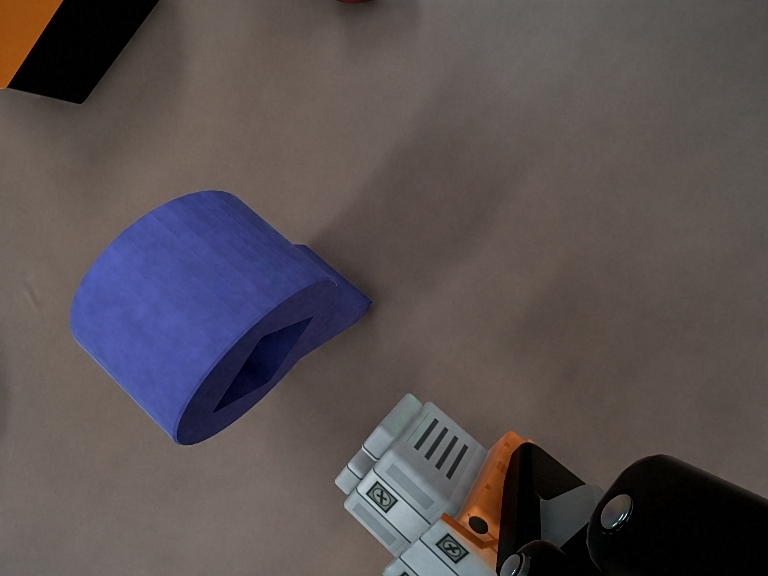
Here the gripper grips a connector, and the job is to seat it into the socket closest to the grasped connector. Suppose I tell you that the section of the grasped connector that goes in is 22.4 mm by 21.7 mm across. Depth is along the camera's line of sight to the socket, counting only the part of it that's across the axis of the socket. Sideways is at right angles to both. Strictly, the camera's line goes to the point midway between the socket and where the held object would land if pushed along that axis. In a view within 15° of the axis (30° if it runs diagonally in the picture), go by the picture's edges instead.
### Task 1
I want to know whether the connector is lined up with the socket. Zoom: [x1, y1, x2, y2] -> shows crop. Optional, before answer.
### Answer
[80, 136, 520, 576]
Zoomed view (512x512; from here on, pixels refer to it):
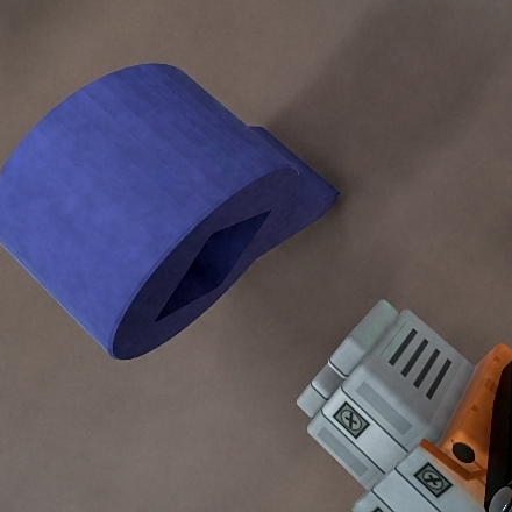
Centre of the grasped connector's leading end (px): (338, 349)
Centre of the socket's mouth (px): (216, 263)
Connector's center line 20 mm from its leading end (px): (417, 421)
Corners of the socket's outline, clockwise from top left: (211, 233), (272, 209), (220, 286), (152, 323)
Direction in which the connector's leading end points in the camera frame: [-0.75, -0.63, 0.20]
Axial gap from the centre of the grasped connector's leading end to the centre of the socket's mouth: 29.5 mm
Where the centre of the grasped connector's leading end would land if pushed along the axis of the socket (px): (232, 251)
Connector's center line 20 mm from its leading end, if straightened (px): (417, 421)
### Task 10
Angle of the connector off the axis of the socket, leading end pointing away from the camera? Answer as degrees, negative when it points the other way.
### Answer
1
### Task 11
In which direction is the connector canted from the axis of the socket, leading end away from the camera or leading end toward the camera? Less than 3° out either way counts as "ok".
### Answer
ok
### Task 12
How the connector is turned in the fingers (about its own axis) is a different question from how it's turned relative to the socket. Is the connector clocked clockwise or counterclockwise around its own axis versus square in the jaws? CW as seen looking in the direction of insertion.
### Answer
Counterclockwise
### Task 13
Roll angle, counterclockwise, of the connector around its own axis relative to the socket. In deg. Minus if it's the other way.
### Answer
12
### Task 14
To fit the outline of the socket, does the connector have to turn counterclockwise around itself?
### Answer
No
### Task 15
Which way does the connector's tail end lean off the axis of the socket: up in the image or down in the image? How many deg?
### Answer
0°
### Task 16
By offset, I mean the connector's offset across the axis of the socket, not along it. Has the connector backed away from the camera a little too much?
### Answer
Yes
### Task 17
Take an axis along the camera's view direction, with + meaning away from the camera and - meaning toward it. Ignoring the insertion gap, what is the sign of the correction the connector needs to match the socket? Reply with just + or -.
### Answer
-
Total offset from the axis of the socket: 4.8 mm
